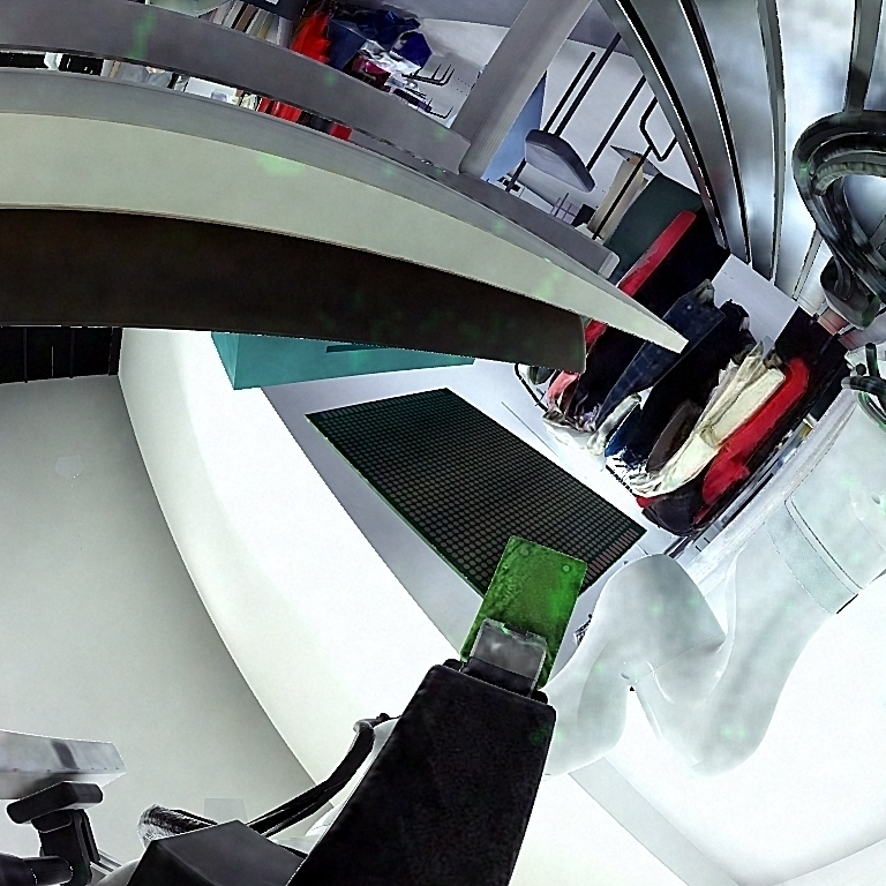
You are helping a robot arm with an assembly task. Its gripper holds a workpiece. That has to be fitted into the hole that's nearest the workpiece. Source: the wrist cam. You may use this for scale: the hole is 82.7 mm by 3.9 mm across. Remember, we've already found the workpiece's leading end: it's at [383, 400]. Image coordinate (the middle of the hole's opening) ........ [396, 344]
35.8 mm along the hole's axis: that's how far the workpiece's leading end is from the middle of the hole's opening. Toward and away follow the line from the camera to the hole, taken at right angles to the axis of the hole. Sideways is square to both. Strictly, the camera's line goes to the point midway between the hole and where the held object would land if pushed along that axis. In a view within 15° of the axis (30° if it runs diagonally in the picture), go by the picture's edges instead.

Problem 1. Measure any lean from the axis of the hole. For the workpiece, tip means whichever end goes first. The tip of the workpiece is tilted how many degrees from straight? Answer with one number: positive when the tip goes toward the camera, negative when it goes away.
-5°
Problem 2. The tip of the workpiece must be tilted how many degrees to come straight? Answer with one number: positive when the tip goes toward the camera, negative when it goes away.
+5°
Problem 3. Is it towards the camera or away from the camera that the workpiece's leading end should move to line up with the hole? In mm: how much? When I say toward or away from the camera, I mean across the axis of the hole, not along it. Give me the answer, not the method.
16.9 mm away
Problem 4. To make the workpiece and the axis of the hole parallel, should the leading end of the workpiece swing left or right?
Right
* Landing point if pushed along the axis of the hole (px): [348, 356]
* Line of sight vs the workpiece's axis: 48°
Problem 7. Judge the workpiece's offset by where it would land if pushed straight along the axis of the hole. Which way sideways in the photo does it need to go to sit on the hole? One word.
right
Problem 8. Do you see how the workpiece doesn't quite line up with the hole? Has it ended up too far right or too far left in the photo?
It's ended up too far left.
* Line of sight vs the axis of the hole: 48°
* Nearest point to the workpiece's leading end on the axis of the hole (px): [433, 384]
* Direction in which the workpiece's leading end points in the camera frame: [-0.66, -0.52, 0.54]
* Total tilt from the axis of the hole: 11°
